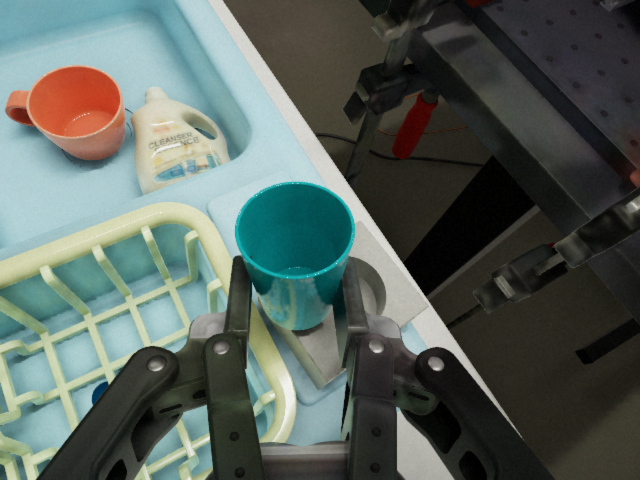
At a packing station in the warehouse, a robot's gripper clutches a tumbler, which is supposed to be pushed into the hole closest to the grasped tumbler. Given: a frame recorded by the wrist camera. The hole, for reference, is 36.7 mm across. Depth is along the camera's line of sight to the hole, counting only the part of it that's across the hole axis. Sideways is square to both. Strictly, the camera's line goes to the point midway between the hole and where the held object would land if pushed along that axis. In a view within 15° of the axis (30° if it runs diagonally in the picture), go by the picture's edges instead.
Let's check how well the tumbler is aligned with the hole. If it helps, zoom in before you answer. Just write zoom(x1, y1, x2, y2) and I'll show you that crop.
zoom(140, 110, 430, 400)
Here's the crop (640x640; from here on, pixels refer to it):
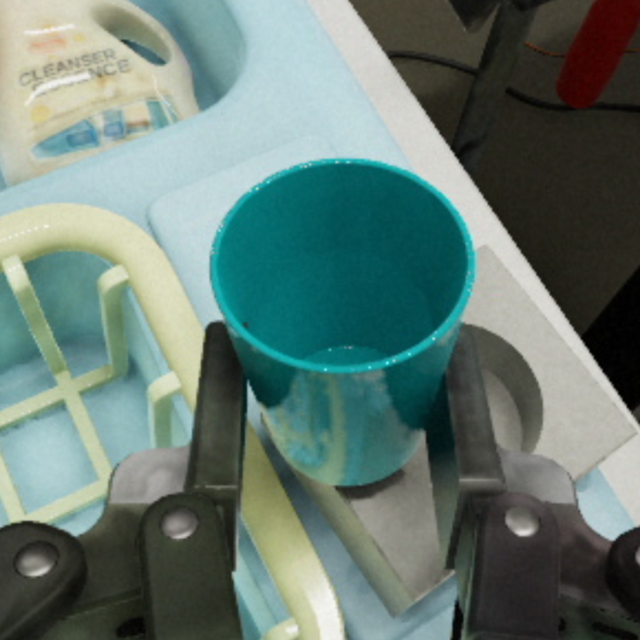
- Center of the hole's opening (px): (457, 404)
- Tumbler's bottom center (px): (348, 414)
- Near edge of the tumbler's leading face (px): (313, 481)
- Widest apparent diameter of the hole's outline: 179 px
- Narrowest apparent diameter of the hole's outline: 165 px
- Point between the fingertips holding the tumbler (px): (336, 355)
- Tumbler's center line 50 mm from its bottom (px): (343, 268)
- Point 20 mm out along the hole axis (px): (477, 371)
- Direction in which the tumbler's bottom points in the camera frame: [-0.02, 0.56, 0.83]
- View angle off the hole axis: 21°
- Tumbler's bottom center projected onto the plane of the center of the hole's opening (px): (346, 422)
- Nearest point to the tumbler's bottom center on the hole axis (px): (462, 396)
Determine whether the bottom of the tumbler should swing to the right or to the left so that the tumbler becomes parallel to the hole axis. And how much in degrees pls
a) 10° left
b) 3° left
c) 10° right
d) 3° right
a
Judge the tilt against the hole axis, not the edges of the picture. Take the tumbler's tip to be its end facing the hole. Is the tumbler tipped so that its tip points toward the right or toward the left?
Its tip points toward the right.
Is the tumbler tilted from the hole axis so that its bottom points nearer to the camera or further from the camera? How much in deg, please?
Nearer, 7°
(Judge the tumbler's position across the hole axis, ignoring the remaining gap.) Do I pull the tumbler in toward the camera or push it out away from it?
Push it out away from the camera, 13.7 mm.
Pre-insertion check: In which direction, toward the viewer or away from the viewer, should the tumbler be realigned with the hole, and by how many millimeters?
Away from the viewer, 13.7 mm
